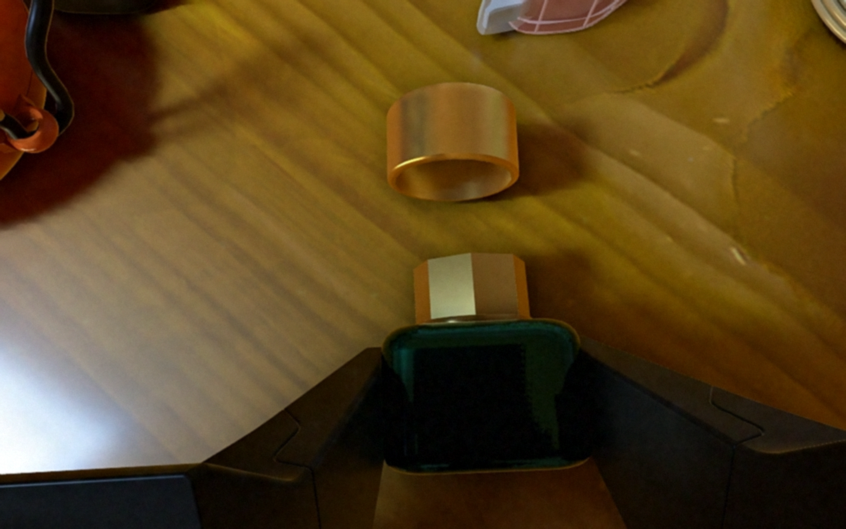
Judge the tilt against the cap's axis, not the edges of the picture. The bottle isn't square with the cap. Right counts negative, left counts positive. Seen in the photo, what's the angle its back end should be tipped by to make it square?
2°
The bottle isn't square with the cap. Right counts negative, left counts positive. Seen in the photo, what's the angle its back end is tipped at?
-2°
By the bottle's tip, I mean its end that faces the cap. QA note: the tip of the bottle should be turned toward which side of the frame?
Right
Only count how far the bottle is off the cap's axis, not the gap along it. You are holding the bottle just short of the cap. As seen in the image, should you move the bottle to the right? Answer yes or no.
No
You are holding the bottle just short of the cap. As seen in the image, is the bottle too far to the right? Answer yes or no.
Yes
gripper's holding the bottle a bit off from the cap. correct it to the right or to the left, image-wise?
to the left
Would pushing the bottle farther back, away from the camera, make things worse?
Yes
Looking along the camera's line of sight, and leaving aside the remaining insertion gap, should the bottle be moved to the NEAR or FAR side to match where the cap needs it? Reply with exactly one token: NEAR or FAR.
NEAR
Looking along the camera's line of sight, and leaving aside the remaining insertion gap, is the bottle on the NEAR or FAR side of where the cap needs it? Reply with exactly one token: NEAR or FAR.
FAR
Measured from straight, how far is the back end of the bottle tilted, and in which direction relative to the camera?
3°, toward the camera
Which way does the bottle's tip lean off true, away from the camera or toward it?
Away
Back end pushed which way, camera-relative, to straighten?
Away from the camera.
